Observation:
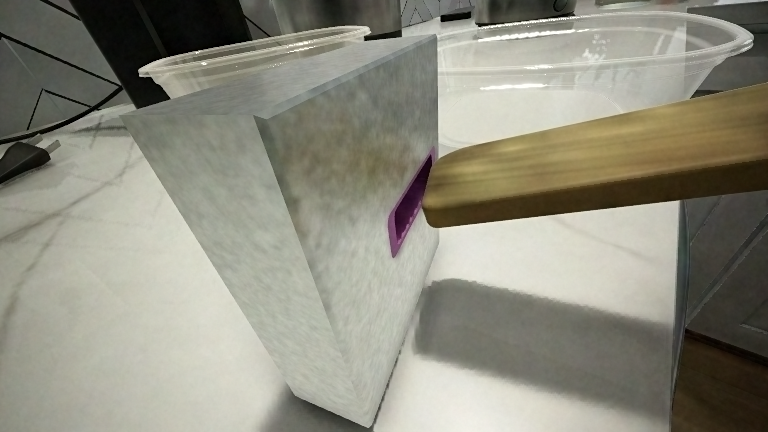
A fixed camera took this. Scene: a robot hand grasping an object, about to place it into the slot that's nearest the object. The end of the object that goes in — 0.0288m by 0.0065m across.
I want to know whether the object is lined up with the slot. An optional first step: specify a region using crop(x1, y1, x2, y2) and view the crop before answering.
crop(348, 0, 768, 420)
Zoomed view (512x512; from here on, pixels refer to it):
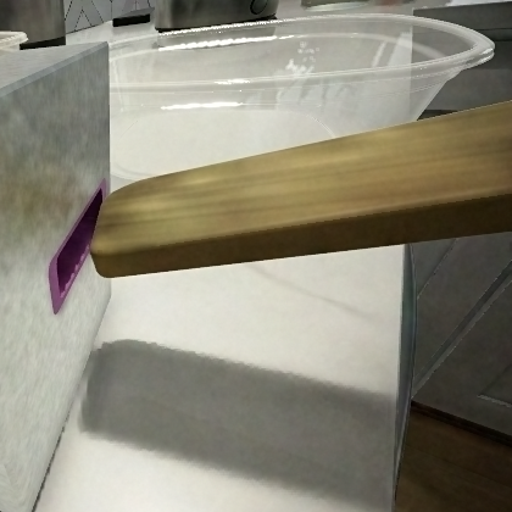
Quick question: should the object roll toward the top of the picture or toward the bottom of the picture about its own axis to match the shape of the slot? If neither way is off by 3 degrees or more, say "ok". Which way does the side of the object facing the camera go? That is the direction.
ok
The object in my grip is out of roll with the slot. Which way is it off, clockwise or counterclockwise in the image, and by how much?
Counterclockwise, by 2°.
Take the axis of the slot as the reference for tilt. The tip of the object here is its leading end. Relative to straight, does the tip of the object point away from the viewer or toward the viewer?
away
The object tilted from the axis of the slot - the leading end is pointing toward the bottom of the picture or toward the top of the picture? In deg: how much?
14 degrees down
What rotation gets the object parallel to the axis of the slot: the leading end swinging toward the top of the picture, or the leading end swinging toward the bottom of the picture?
Up
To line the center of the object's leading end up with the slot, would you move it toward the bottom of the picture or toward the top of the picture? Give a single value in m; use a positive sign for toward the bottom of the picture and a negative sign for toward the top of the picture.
0.002
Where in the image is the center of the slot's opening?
[83, 236]
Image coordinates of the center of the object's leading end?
[98, 227]
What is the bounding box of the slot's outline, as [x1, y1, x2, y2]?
[55, 185, 102, 301]
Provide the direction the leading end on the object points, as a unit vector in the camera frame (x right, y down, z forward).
[-0.87, 0.10, 0.48]
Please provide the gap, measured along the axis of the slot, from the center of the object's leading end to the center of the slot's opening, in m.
0.003
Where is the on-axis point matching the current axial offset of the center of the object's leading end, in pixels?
[97, 238]
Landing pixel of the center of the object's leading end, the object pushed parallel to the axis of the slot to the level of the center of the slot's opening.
[84, 226]
